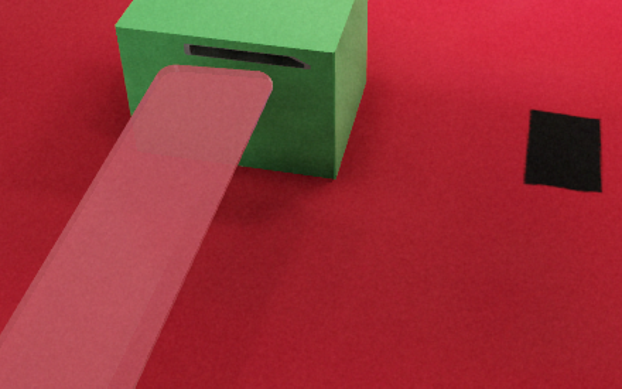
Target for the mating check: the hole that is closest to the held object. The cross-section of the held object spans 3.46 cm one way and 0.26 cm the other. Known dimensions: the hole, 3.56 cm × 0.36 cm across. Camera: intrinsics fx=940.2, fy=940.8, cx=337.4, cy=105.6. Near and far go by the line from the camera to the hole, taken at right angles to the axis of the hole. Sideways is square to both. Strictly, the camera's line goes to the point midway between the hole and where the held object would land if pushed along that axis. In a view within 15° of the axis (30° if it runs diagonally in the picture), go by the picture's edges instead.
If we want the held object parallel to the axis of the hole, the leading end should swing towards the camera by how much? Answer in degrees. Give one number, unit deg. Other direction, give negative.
-6.0
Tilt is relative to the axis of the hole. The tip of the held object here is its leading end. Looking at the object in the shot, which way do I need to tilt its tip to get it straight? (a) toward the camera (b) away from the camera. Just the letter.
b
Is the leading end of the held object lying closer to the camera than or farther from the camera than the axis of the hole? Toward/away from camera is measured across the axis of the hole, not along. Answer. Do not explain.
closer
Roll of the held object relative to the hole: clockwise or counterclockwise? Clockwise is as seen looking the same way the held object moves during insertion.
counterclockwise
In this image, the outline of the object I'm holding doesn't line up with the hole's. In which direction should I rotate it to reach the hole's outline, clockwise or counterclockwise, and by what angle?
Clockwise, 5.5°.
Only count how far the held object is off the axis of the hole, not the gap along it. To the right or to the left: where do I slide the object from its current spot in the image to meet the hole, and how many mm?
To the right, 5.0 mm
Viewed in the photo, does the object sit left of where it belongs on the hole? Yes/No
Yes
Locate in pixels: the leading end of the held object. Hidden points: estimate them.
(219, 71)
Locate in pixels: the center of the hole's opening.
(246, 56)
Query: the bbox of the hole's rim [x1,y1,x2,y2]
[189, 44, 301, 67]
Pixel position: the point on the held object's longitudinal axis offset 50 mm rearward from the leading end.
(151, 199)
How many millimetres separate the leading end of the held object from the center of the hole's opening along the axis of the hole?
13.9 mm
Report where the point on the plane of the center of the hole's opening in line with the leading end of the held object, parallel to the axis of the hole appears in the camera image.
(233, 44)
